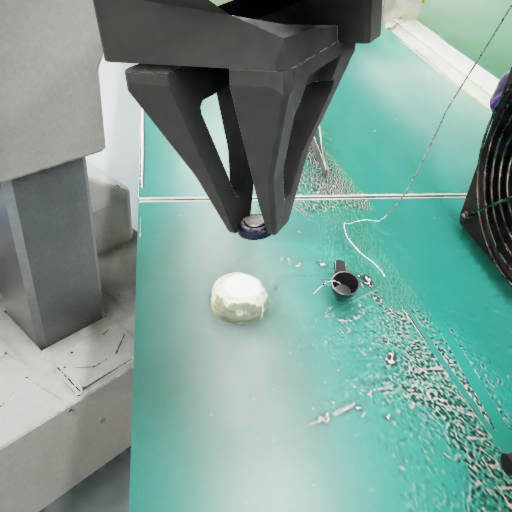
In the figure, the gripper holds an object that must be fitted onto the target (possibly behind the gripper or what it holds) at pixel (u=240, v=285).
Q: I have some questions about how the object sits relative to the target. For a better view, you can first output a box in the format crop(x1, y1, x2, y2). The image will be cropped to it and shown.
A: crop(160, 210, 300, 350)
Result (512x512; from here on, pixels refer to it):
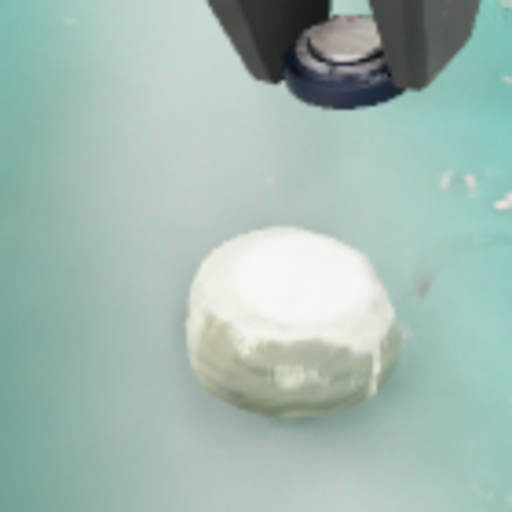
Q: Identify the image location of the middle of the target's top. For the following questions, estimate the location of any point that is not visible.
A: (292, 276)
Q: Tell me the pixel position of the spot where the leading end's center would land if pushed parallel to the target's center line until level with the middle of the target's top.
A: (334, 267)
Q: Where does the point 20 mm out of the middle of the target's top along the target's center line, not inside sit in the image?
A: (302, 147)
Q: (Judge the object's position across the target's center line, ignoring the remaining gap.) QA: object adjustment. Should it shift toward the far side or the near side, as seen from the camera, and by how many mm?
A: Near side, 2.5 mm
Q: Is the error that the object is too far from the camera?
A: Yes
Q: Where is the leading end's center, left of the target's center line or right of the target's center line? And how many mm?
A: Right, 5.1 mm
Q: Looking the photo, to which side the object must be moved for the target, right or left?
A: Left
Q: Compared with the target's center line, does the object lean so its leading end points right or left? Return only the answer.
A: Right
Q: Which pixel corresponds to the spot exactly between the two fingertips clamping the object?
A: (361, 64)
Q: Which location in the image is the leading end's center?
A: (351, 72)
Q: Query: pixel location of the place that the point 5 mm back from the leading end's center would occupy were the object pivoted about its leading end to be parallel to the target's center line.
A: (355, 37)
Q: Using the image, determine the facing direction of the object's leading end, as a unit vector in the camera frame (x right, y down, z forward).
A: [0.08, 0.82, 0.56]
